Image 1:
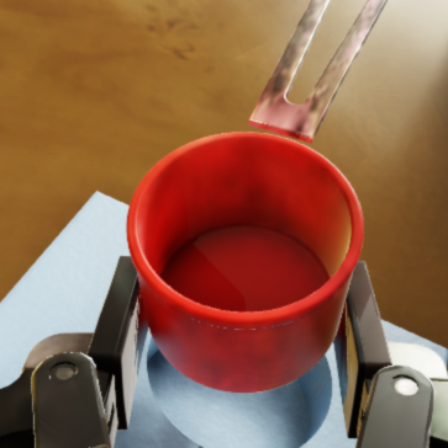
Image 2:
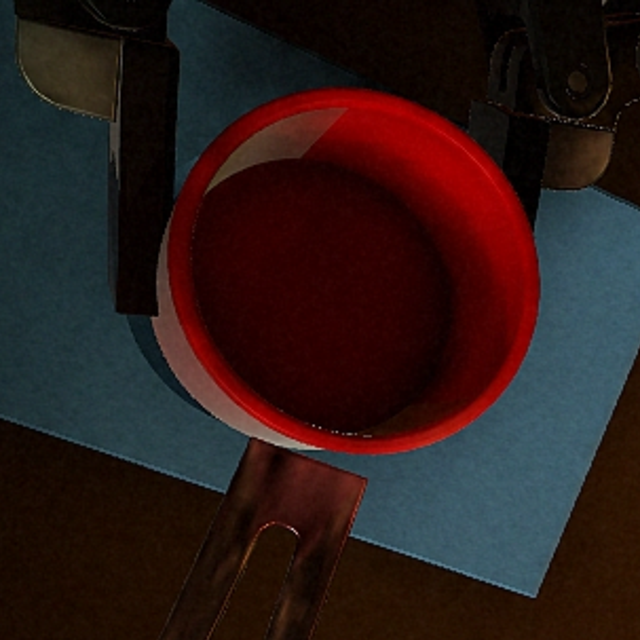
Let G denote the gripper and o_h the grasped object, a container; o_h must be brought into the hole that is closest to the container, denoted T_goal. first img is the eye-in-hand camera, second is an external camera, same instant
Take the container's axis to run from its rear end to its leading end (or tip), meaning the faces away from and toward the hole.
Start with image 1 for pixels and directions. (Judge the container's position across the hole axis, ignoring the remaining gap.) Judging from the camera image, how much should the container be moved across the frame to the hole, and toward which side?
6.9 mm toward the right
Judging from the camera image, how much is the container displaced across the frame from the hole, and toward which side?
6.9 mm toward the left
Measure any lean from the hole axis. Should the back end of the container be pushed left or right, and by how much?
Right, 10°
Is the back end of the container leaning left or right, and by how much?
Left, 10°
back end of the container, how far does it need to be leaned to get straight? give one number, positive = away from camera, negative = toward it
+14°
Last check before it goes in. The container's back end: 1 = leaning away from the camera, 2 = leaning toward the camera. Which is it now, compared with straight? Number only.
2
